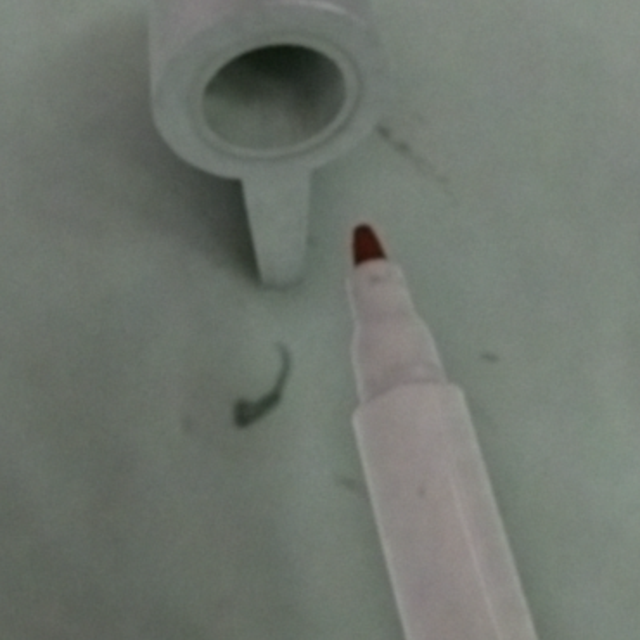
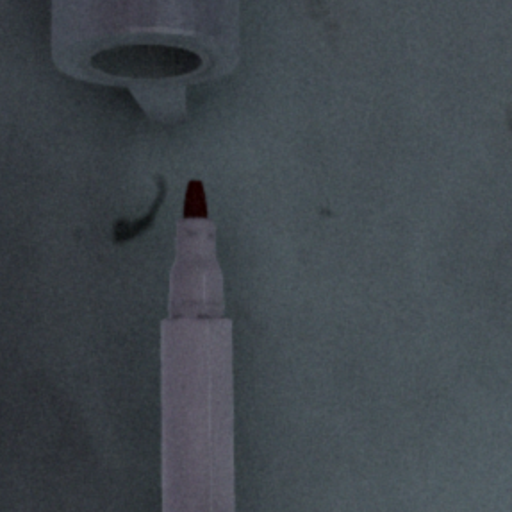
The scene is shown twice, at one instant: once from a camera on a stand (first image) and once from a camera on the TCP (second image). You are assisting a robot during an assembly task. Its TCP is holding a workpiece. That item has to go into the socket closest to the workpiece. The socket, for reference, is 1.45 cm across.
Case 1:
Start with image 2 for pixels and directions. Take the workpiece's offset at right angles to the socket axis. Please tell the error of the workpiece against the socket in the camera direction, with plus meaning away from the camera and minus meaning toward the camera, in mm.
+2 mm
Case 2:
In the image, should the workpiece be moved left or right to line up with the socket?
Left
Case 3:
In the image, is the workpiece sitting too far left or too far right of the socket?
Right
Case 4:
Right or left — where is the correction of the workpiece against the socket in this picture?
Left
